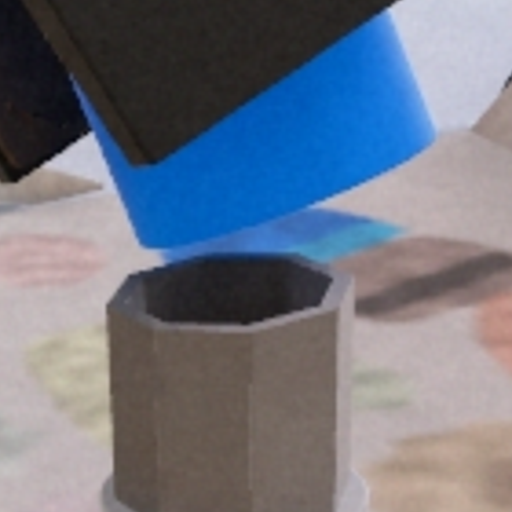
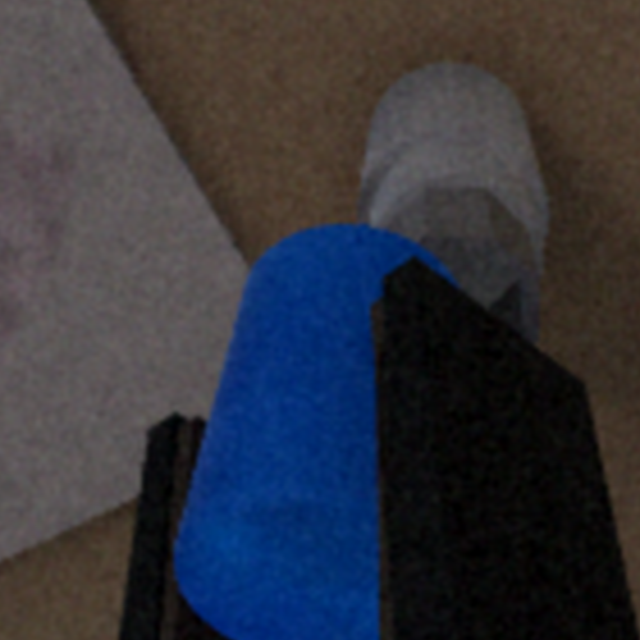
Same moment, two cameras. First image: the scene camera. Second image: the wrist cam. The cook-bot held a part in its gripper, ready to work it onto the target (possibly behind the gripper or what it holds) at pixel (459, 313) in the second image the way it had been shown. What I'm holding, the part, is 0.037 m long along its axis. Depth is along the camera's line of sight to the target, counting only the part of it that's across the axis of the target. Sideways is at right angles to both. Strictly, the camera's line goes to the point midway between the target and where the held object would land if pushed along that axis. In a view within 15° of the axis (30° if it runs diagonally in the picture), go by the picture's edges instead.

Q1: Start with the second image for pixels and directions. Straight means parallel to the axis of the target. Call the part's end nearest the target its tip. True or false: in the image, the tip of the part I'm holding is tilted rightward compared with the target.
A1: True
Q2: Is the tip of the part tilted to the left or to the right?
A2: The tip is tilted to the right.
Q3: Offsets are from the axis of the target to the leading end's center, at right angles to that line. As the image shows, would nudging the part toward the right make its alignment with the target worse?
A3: No
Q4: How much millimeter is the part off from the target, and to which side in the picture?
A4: 11.3 mm to the left
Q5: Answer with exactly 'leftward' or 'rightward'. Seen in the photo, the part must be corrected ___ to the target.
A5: rightward
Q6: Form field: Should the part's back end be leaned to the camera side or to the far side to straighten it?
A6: The back end should be leaned 20° to the camera side.
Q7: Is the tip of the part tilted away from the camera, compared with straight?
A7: No
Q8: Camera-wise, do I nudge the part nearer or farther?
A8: farther
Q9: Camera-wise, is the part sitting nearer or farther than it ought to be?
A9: nearer
